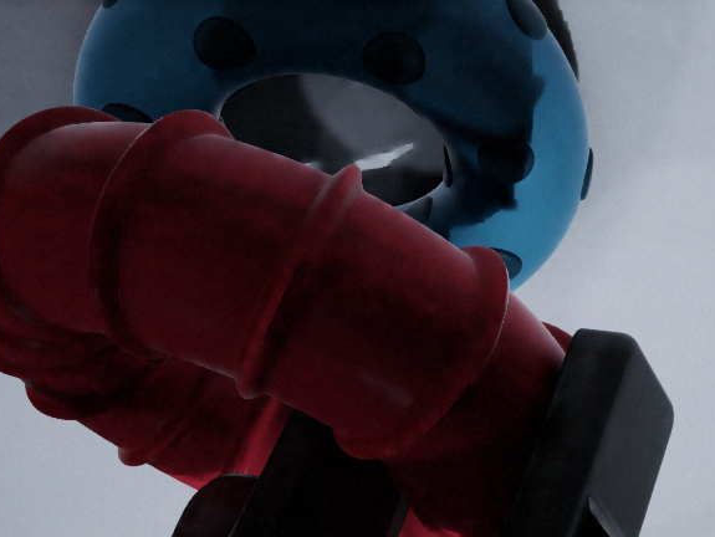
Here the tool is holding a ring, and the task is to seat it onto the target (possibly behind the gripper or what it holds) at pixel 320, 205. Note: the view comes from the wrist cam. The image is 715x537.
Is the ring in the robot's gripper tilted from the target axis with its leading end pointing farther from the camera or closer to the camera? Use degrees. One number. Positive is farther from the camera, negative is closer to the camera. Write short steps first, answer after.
If it were straight, the ring would be seen about 51° from end-on
It's seen about 68° from end-on
Its tail end leans 68 - 51 = 17° farther from the camera, so its leading end points closer to the camera
Final answer: -17

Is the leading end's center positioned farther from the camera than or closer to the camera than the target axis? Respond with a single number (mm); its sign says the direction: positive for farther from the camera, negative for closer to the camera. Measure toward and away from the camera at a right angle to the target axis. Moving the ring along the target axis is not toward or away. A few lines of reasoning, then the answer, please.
Leading end at [315, 290], target at [320, 205]
Gap along the axis ≈ 35.3 mm
Pushed straight on, it lands at [352, 131]
Its miss has a component of 79.5 px closer to the camera
Scale that way ≈ 4.05 px/mm
Offset = 79.5 / 4.05 = 19.6 mm
Final answer: -19.6

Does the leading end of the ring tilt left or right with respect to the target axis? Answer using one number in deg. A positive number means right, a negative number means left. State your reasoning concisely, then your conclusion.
Leading end at [315, 290]
20 mm back along its center line: [254, 409]
If it were straight, that would be at [290, 403]
The difference has a component of 33.1 px left
At about 7.42 px/mm, that's 33.1 / 7.42 = 4.5 mm
Its tail end leans asin(4.5 / 20) = 13° that way, so its leading end points right
Final answer: 13

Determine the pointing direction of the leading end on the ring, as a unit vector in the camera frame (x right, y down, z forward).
[0.36, -0.82, 0.45]

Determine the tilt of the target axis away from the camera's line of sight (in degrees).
47

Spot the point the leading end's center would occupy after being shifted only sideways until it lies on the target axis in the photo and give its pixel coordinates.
[282, 361]
